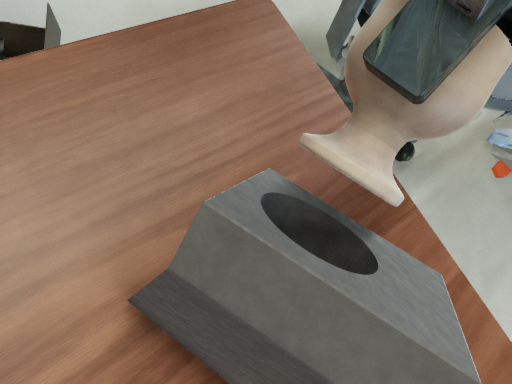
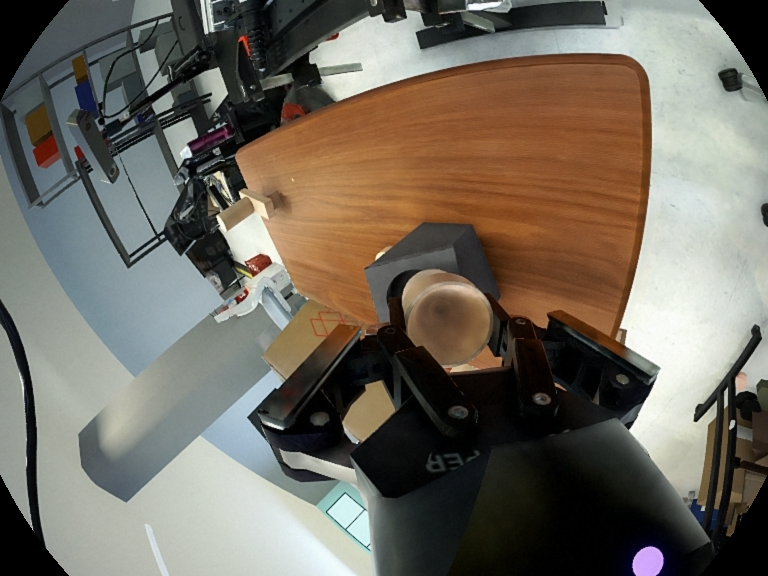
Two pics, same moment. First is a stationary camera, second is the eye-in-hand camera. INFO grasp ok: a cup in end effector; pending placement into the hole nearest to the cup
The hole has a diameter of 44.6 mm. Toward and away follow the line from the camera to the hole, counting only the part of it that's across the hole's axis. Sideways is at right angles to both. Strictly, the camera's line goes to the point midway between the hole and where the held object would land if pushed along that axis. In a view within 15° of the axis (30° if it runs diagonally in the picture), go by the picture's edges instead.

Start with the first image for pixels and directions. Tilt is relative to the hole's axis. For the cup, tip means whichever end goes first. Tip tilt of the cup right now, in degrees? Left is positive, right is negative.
+2°
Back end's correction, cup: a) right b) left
b
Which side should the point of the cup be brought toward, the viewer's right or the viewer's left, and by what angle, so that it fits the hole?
The viewer's right, 2°
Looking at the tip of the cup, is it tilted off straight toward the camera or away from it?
Toward
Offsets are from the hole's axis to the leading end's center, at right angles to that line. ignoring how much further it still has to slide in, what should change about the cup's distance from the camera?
make it closer
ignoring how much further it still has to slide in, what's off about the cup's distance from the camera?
it's too far
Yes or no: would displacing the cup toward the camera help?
Yes
